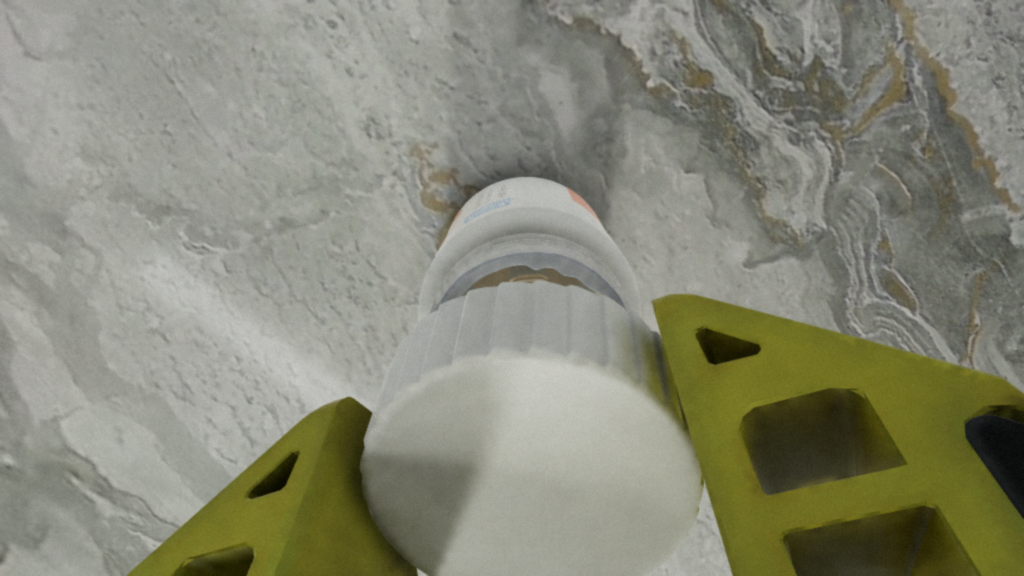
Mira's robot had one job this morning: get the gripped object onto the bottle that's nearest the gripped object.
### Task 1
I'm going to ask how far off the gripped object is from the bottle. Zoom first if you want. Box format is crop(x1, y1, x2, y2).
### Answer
crop(250, 56, 770, 576)
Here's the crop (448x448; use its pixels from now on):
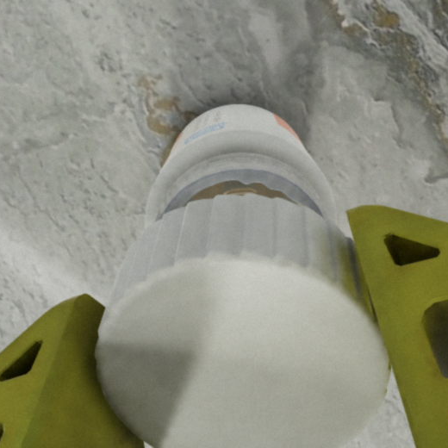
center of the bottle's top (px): (242, 258)
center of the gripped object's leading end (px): (244, 308)
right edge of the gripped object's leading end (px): (377, 307)
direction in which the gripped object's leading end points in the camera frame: [0.06, -0.48, 0.88]
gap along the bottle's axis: 0.0221 m
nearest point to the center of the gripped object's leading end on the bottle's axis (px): (245, 306)
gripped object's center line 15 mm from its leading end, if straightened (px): (246, 355)
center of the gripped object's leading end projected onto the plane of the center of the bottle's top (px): (241, 259)

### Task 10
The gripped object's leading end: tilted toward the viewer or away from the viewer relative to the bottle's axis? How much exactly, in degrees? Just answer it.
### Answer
toward, 14°

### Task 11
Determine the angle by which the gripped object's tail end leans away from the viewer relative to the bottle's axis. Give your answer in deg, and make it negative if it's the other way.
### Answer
14

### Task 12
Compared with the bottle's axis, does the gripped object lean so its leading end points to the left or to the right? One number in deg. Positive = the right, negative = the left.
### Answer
4

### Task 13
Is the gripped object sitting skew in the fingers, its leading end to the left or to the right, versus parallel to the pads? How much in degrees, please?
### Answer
0°
